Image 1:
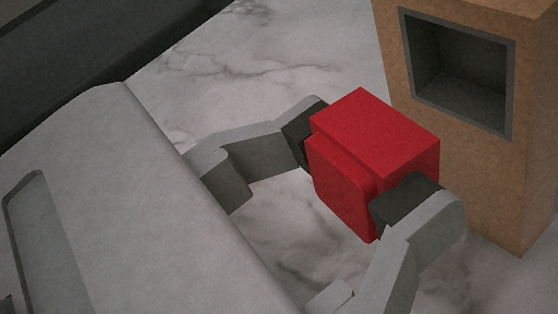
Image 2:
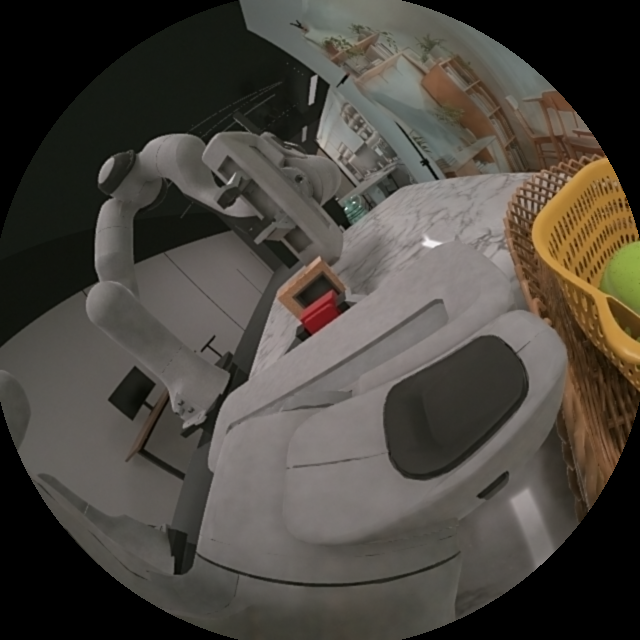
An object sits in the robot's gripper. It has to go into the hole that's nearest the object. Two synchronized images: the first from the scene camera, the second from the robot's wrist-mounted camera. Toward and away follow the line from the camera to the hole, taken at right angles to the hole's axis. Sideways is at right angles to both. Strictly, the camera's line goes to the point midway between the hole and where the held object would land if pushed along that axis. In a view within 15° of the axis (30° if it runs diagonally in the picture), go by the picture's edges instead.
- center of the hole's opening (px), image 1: [454, 74]
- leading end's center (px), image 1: [399, 150]
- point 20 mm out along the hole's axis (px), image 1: [411, 114]
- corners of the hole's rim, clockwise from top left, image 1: [403, 13], [506, 45], [504, 134], [416, 95]
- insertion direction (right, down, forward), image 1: [0.72, -0.63, 0.27]
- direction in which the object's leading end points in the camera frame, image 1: [0.82, -0.51, 0.26]
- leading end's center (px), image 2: [329, 314]
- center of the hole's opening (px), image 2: [320, 298]
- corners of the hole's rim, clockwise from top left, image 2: [295, 297], [322, 273], [345, 299], [318, 321]
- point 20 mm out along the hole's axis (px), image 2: [322, 306]
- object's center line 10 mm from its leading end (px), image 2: [328, 319]
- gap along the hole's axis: 29.3 mm
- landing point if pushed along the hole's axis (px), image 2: [326, 301]
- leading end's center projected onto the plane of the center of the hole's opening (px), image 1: [461, 91]

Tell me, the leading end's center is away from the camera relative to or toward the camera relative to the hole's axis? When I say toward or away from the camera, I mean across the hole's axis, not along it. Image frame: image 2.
away

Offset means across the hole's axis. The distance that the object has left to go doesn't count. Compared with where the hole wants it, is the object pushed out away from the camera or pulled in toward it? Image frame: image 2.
Pushed out

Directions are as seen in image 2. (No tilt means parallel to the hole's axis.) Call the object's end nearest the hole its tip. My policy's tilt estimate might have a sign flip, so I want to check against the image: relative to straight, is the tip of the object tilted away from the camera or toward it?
The tip is tilted away from the camera.

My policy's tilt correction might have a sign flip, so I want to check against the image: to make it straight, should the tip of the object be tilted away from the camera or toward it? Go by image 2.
The tip should be tilted toward the camera.

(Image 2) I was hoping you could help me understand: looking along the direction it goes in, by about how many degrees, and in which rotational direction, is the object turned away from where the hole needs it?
2° clockwise

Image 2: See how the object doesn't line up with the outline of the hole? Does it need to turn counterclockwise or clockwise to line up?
counterclockwise

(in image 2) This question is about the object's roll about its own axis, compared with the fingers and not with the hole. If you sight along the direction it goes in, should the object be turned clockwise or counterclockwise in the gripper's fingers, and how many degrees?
Counterclockwise, 2 degrees

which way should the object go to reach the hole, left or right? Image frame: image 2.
left

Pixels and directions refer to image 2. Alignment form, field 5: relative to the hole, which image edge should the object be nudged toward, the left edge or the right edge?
Left edge

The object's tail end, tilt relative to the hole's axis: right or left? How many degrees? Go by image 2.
9° left
